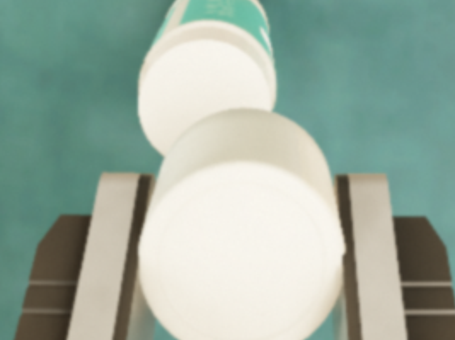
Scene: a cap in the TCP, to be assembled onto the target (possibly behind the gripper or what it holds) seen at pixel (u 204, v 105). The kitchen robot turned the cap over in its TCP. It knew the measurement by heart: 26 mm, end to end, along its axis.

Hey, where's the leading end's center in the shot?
x=244, y=192
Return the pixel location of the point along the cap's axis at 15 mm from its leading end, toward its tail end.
x=243, y=230
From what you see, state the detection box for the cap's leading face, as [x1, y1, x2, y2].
[157, 107, 332, 276]
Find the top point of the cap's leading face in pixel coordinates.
x=244, y=107
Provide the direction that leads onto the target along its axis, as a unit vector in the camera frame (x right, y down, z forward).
[-0.04, -0.08, 1.00]
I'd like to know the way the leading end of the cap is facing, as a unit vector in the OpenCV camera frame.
[-0.03, -0.12, 0.99]
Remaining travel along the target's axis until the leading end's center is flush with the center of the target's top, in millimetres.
Hard to tell when looking along the axis: probably 16 to 35 mm. A look from the side would settle it.
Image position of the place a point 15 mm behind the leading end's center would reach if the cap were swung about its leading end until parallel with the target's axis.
x=244, y=225
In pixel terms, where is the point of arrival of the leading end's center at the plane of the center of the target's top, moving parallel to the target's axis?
x=245, y=151
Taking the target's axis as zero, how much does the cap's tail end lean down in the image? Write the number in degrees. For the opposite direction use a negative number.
2
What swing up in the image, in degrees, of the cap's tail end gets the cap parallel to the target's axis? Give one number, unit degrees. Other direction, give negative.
2
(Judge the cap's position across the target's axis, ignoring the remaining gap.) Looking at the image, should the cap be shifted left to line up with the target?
Yes
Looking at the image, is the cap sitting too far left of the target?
No
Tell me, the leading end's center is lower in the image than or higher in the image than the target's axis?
lower
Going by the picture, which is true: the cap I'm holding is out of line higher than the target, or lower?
lower
